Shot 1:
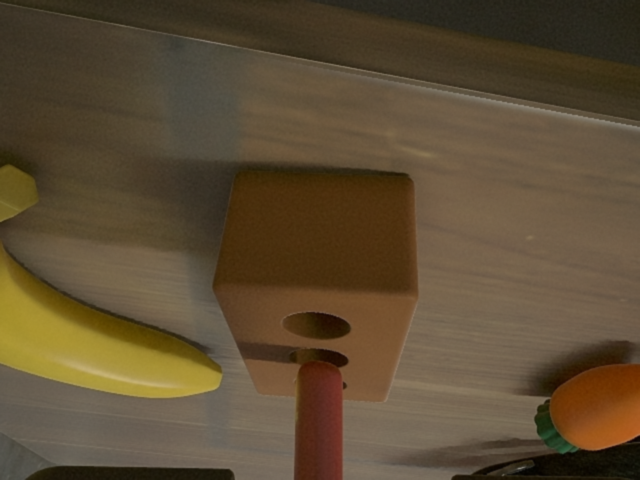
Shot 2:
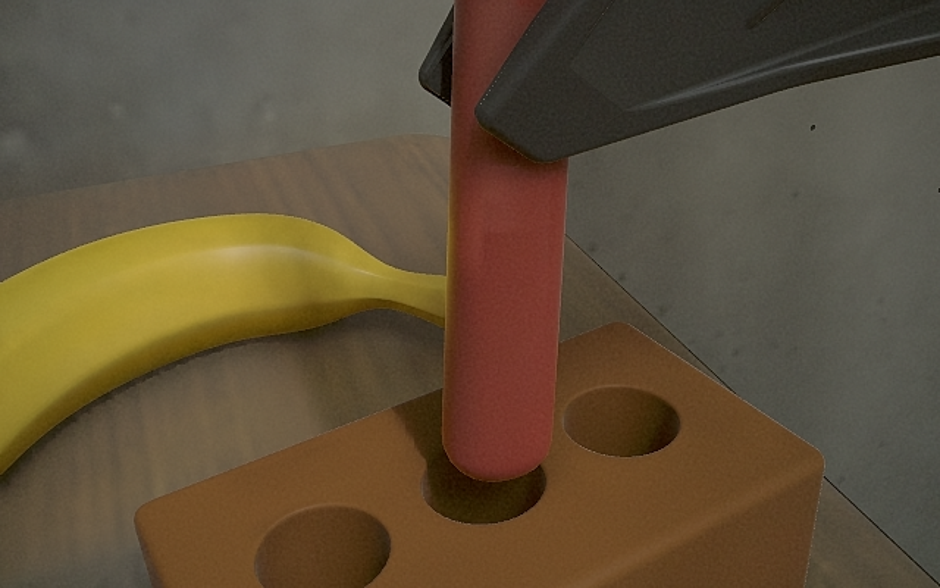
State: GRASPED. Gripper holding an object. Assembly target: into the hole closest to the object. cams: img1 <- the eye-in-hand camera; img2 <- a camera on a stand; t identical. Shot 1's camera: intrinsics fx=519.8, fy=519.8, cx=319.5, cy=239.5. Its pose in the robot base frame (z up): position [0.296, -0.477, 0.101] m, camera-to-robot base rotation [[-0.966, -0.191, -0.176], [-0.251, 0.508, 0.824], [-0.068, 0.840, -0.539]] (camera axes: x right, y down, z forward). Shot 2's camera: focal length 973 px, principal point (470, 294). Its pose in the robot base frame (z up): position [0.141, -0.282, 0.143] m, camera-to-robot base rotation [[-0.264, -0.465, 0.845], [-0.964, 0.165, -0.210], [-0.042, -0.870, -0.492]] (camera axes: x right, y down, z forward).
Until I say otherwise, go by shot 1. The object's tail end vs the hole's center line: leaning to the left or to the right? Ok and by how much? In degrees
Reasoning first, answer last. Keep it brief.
Leading end at (319, 363)
30 mm back along its center line: (310, 459)
If it were straight, that would be at (312, 460)
The difference has a component of 2.1 px to the left
At about 3.36 px/mm, that's 2.1 / 3.36 = 0.6 mm
Its tail end leans asin(0.6 / 30) = 1° that way, so its leading end points to the right
Answer: 1° left

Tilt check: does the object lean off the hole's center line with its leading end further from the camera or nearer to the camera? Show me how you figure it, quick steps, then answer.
If it were straight, the object would be seen about 71° from end-on
It's seen about 67° from end-on
Its tail end leans 71 - 67 = 4° nearer to the camera, so its leading end points further from the camera
Answer: Further

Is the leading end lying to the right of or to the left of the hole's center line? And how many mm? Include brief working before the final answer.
Leading end at (319, 363), hole at (318, 359)
Gap along the axis ≈ 2.3 mm
Pushed straight in, it lands at (319, 357)
Its miss has a component of 1.4 px to the right
Scale that way ≈ 2.99 px/mm
Offset = 1.4 / 2.99 = 0.5 mm
Answer: 0.5 mm right

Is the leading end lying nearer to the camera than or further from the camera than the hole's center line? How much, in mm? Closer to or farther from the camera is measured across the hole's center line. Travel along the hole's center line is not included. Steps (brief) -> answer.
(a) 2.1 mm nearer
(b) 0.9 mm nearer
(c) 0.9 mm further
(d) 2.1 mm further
Shot 1: leading end at (319, 363), hole at (318, 359)
Shot 2: leading end at (495, 466), hole at (482, 480)
Let g be the gap along the axis, d the offset away from shot 1's camera, and s the offset to the right in shot 1
s ≈ 0.5 mm
In shot 1 it looks 1.4 mm out along the axis: 0.94 g + 0.34 d = 1.4
In shot 2 it looks 2.1 mm across the axis (right is positive): -0.89 d + 0.46 s = 2.1
Solving: g = 2.2 mm, d = -2.1 mm
Answer: a
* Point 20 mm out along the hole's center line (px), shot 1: (313, 420)
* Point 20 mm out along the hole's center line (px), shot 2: (478, 376)
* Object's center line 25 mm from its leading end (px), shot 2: (497, 328)
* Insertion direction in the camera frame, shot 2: [0.04, 0.87, 0.49]
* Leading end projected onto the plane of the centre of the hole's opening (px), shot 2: (495, 477)
